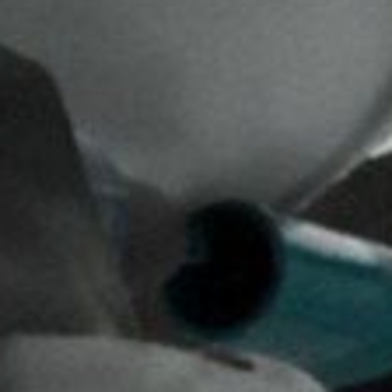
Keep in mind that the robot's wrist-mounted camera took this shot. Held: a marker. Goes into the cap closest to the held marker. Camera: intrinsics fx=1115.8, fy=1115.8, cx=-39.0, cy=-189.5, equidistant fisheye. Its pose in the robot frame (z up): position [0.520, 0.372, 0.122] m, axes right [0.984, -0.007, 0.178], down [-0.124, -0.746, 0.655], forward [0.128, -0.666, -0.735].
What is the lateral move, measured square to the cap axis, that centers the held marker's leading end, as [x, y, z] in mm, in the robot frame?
[-2.1, -2.0, -0.9]

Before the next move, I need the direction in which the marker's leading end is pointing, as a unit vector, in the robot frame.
[0.67, -0.74, -0.11]

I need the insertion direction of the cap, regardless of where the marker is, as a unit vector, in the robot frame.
[0.68, -0.73, 0.02]

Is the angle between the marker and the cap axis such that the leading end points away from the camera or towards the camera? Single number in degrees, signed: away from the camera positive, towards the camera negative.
5.5

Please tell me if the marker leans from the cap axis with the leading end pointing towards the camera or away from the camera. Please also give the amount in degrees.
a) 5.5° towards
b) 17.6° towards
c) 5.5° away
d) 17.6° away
c

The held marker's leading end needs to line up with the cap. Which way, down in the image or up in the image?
down

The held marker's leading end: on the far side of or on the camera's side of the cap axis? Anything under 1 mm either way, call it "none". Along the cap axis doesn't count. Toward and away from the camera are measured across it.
camera's side

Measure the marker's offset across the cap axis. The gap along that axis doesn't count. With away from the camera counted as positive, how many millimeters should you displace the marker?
3 mm
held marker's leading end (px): (193, 247)
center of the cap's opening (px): (219, 270)
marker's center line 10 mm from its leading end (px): (142, 238)
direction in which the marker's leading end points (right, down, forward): [0.64, 0.40, 0.66]
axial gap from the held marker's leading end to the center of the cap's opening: 10 mm
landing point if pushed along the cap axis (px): (243, 265)
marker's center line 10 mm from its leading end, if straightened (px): (137, 227)
